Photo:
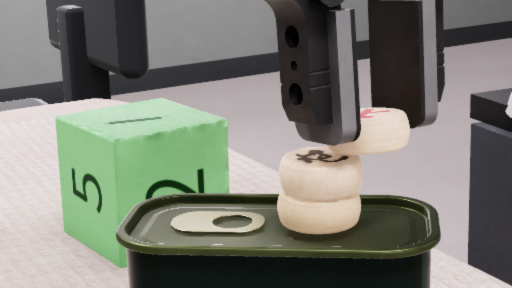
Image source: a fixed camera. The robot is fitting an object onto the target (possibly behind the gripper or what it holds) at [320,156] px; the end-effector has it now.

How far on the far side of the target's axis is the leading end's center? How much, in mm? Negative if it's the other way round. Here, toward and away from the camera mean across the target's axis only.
2.7

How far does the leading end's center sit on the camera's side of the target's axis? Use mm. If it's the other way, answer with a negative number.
-2.7

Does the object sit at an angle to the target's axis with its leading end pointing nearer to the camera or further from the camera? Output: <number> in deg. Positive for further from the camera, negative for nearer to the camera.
-4

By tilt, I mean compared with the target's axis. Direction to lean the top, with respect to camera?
Toward the camera.

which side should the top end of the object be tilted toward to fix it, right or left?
right

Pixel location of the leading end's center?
[367, 147]

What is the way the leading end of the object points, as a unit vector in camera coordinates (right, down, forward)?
[0.07, 0.98, 0.19]

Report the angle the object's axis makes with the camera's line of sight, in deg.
78 degrees

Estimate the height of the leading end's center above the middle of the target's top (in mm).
1.8 mm

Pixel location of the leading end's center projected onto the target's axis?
[320, 150]

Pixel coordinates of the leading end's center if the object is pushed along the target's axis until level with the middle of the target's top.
[367, 153]
